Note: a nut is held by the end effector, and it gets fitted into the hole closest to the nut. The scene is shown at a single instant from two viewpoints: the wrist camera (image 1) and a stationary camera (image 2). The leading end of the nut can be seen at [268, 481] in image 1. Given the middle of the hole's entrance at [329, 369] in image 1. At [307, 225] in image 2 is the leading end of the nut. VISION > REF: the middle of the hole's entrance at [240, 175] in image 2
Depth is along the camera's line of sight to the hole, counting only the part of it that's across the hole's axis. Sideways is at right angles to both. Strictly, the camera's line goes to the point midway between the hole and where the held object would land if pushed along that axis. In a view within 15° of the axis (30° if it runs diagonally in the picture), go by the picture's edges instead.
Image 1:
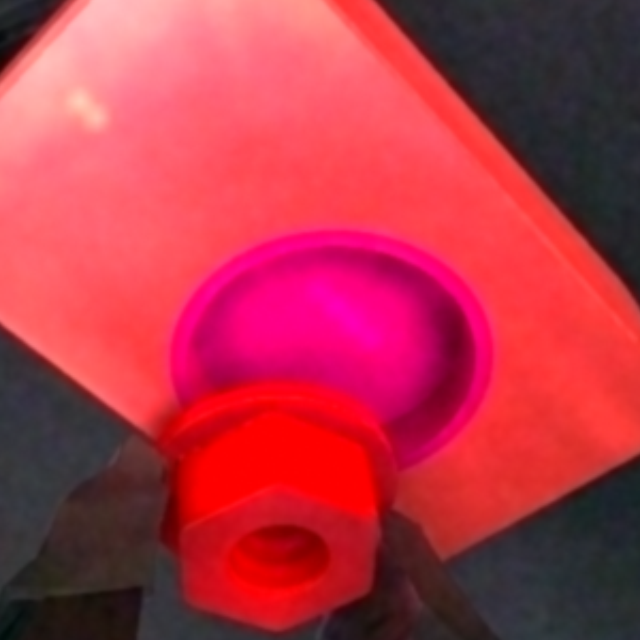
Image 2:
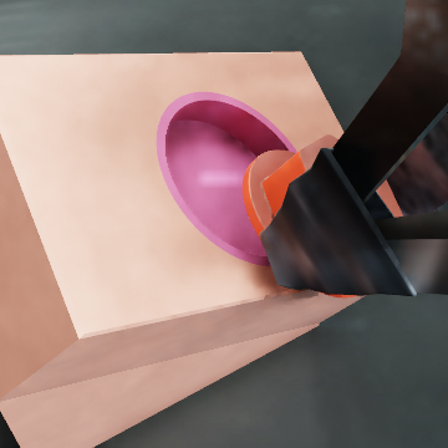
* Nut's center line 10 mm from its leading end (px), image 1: [276, 538]
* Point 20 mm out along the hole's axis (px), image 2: [301, 125]
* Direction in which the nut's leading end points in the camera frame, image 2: [-0.50, 0.58, 0.64]
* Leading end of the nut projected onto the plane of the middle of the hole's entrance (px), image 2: [288, 238]
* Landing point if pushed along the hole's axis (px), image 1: [268, 449]
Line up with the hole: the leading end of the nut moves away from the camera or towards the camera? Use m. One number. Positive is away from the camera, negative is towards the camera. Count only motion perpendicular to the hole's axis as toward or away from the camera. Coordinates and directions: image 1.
-0.014
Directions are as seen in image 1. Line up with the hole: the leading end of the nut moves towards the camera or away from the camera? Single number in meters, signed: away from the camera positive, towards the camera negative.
-0.014
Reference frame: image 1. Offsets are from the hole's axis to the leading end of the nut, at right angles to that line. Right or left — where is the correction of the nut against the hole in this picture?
Right
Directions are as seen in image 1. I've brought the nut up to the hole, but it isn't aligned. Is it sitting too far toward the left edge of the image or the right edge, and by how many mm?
The left edge, 9 mm
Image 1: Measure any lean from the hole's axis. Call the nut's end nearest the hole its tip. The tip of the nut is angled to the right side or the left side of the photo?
It is angled to the left side.
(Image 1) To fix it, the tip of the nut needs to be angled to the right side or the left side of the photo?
It needs to be angled to the right side.
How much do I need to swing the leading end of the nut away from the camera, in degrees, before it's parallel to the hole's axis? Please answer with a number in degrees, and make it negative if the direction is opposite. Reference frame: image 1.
0
